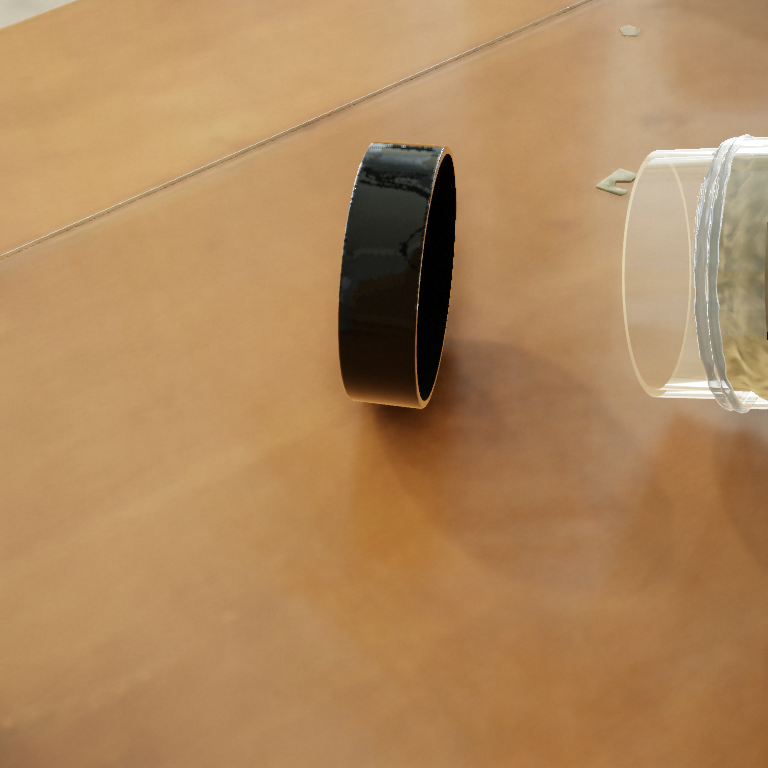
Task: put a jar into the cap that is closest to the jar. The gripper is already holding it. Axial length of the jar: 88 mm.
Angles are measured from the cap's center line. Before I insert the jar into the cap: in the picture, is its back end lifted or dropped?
Lifted

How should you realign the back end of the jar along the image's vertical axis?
Tilt it down

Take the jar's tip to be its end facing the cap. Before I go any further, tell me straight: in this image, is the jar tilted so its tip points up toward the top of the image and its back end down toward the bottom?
No

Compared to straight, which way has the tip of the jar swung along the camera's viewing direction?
Away from the camera

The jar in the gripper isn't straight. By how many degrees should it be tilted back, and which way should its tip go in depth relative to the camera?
17°, tip toward the camera

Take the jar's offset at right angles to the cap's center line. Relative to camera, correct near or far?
Far

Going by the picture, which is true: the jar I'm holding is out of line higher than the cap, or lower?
higher

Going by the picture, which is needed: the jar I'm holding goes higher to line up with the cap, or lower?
lower

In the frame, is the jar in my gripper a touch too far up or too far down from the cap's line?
up
